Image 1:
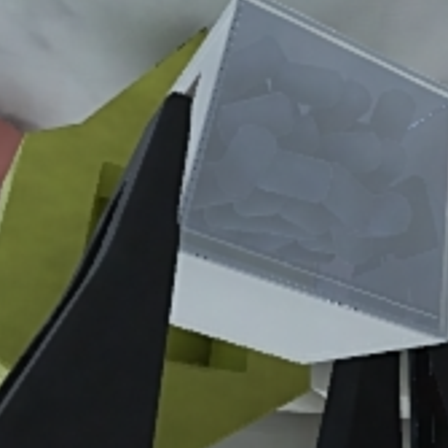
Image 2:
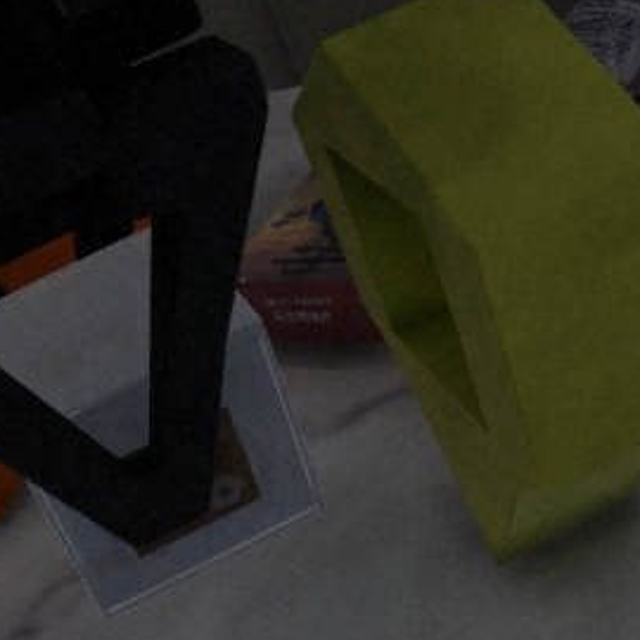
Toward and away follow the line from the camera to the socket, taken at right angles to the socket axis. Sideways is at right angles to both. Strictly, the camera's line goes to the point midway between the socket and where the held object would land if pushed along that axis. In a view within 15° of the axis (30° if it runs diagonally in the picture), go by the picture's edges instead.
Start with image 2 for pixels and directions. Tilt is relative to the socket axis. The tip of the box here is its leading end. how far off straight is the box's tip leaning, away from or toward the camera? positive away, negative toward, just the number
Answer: +4.1°
